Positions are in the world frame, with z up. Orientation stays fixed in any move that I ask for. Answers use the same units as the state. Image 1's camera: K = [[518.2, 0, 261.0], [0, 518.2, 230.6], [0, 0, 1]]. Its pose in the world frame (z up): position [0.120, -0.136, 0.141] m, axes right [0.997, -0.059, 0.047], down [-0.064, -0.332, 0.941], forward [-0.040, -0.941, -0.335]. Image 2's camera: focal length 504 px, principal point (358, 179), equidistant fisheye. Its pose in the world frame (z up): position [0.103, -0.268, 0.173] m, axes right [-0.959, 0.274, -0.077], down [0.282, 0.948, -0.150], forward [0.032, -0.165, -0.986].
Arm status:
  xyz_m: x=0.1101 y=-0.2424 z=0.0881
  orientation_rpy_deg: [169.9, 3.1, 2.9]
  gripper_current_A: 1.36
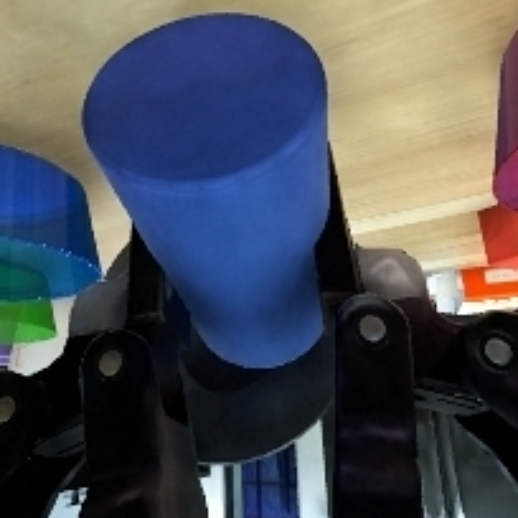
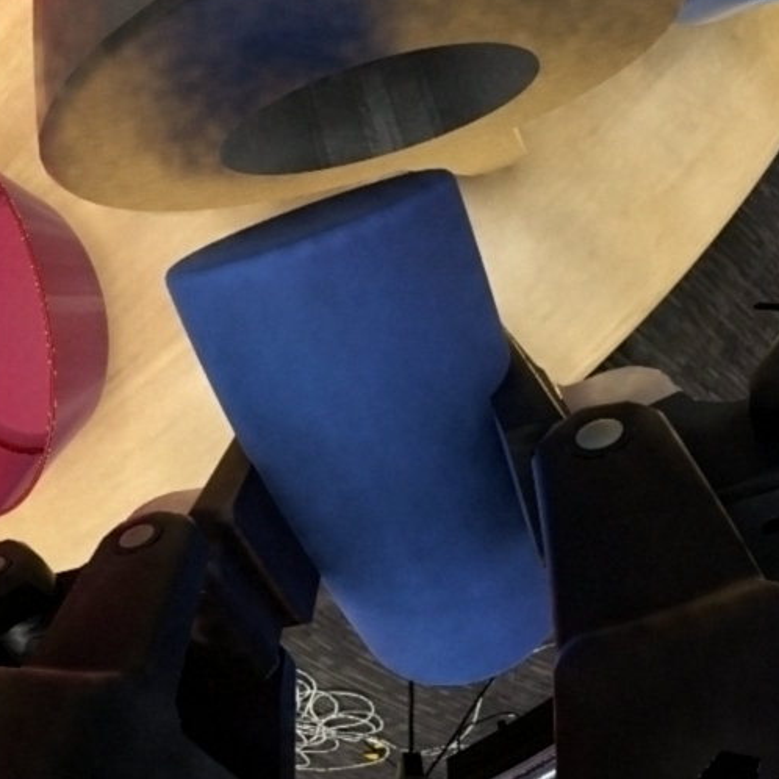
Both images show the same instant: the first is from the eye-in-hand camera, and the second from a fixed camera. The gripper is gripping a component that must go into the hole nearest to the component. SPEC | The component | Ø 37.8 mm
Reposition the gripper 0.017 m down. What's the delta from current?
x=0.0000 y=0.0000 z=-0.0170
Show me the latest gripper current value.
1.36 A
